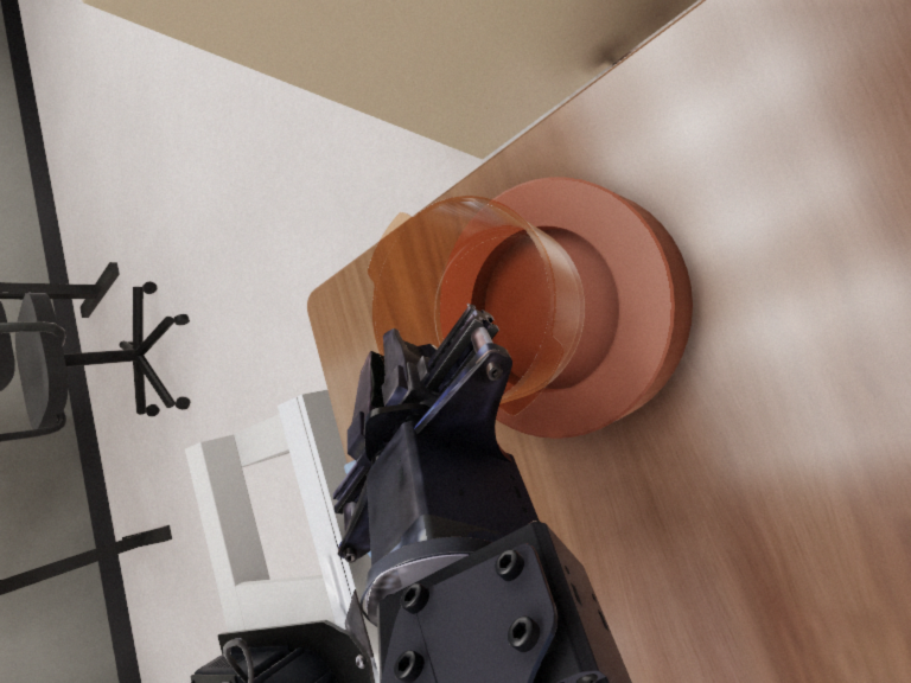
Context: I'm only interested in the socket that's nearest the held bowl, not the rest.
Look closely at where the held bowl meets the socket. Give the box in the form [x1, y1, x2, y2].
[410, 150, 720, 460]
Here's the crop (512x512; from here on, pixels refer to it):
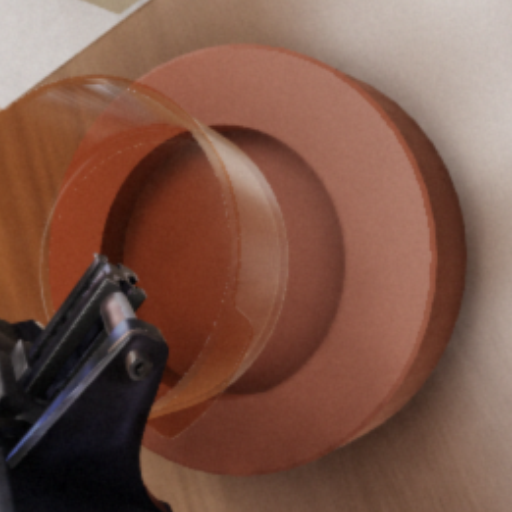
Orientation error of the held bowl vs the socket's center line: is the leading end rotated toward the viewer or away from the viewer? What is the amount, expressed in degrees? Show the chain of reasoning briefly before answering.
Leading end at (150,267)
30 mm back along its center line: (91,259)
If it were straight, that would be at (82,269)
The difference has a component of 8.1 px toward the viewer
At about 3.23 px/mm, that's 8.1 / 3.23 = 2.5 mm
Its back end leans asin(2.5 / 30) = 5° that way, so its leading end points away from the viewer
Answer: Away, 5°
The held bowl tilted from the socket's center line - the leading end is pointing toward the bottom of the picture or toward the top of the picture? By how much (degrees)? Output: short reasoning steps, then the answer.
Leading end at (150,267)
30 mm back along its center line: (91,259)
If it were straight, that would be at (82,269)
The difference has a component of 9.5 px toward the top of the picture
At about 4.1 px/mm, that's 9.5 / 4.1 = 2.3 mm
Its back end leans asin(2.3 / 30) = 4° that way, so its leading end points toward the bottom of the picture
Answer: Down, 4°
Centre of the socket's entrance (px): (209,264)
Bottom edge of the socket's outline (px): (212,400)
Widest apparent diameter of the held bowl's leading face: 288 px
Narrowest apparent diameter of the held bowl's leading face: 252 px
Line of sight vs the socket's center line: 29°
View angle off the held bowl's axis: 29°
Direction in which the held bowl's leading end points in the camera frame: [0.56, 0.01, 0.83]
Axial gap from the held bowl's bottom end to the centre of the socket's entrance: 32.0 mm
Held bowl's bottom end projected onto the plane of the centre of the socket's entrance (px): (207,265)
